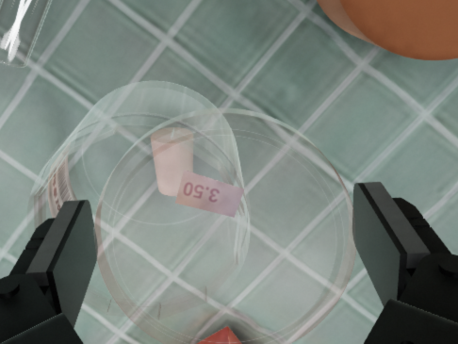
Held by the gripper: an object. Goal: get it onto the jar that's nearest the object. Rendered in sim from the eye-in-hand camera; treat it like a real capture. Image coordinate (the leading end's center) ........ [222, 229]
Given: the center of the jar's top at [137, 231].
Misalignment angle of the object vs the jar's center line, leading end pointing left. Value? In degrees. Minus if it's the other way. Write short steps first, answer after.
Leading end at [222, 229]
10 mm back along its center line: [223, 243]
If it were straight, that would be at [223, 246]
The difference has a component of 0.8 px left
At about 3.2 px/mm, that's 0.8 / 3.2 = 0.2 mm
Its rear end leans asin(0.2 / 10) = 1° that way, so its leading end points right
Answer: -1
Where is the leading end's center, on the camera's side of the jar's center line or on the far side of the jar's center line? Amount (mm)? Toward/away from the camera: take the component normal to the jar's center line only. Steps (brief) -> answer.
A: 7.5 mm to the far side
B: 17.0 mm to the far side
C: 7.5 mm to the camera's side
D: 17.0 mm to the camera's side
Leading end at [222, 229], jar at [137, 231]
Gap along the axis ≈ 5.2 mm
Pushed straight on, it lands at [222, 222]
Its miss has a component of 19.2 px towards the camera
Scale that way ≈ 2.55 px/mm
Offset = 19.2 / 2.55 = 7.5 mm
Answer: C
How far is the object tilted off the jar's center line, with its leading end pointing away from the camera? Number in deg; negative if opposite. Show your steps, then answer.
Leading end at [222, 229]
10 mm back along its center line: [223, 243]
If it were straight, that would be at [223, 246]
The difference has a component of 2.9 px towards the camera
At about 2.8 px/mm, that's 2.9 / 2.8 = 1.0 mm
Its rear end leans asin(1.0 / 10) = 6° that way, so its leading end points away from the camera
Answer: 6
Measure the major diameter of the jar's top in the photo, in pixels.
213
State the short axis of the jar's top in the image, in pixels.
186
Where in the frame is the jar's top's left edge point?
[31, 218]
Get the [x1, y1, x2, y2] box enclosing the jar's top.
[33, 130, 244, 319]
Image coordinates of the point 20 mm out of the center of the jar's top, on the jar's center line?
[128, 265]
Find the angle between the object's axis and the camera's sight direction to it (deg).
24
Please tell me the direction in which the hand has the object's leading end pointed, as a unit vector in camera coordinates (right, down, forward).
[0.06, -0.19, 0.98]
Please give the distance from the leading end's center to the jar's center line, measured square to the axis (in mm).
29.8
